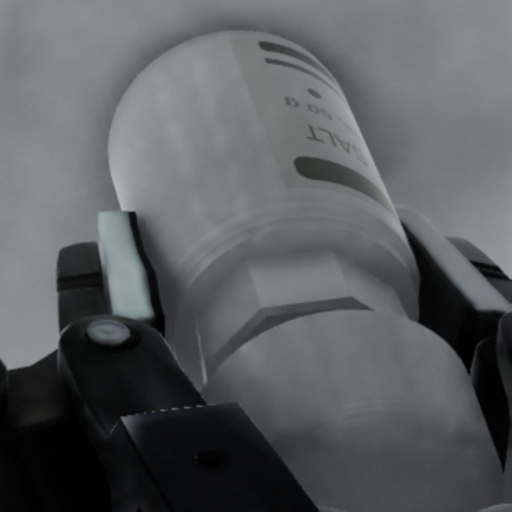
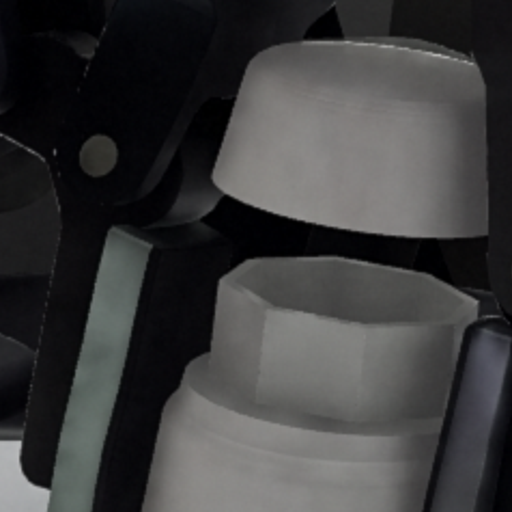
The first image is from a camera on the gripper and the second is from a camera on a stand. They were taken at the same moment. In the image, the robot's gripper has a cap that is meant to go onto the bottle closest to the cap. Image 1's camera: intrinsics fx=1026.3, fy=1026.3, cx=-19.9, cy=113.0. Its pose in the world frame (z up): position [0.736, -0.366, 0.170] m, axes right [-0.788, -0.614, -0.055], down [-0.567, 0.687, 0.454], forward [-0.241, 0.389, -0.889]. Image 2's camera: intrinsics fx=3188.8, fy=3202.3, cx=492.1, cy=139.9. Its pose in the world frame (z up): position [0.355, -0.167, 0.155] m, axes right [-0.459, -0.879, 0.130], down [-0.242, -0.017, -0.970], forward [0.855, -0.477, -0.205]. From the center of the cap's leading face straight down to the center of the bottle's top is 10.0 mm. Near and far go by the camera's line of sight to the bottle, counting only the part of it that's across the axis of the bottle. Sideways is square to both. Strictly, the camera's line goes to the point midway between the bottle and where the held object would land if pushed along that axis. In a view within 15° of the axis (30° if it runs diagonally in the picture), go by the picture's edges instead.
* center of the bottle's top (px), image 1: (312, 383)
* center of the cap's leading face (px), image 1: (329, 426)
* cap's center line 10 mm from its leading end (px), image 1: (354, 491)
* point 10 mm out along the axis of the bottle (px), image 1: (332, 441)
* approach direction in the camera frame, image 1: [0.05, -0.45, 0.89]
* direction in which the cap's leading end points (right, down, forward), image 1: [0.03, -0.44, 0.90]
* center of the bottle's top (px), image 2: (350, 290)
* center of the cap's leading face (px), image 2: (366, 196)
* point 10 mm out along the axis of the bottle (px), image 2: (362, 200)
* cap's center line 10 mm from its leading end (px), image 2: (380, 105)
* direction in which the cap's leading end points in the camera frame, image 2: [-0.16, 0.97, 0.20]
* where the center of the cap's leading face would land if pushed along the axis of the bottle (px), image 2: (355, 285)
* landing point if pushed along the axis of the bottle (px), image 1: (310, 369)
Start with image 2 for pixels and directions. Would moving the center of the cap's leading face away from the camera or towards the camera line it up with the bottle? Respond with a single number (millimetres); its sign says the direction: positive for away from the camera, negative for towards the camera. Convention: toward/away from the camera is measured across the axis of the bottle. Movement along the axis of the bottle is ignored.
-2
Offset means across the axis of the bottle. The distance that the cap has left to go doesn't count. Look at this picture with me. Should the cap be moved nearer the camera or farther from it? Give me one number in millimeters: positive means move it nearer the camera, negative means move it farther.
+2 mm
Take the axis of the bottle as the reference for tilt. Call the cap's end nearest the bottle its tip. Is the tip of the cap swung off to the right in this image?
No.
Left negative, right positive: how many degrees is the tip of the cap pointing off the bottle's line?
-2°
